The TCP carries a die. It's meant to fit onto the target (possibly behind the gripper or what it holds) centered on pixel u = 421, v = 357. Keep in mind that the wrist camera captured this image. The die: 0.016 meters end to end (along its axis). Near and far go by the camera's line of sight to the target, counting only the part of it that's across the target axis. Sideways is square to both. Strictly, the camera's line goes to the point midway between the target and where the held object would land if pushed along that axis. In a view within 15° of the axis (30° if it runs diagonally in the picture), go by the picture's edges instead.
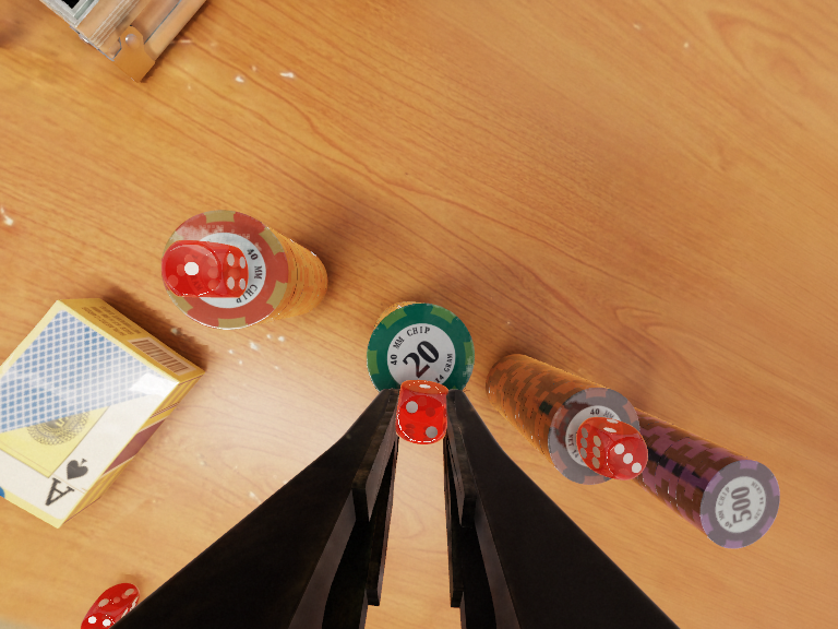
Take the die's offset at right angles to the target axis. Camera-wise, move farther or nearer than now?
Nearer
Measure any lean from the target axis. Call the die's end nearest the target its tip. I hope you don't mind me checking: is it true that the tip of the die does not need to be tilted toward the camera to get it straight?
No
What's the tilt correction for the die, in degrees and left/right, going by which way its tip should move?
6.5° left
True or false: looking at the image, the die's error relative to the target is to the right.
False
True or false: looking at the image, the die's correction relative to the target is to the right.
True
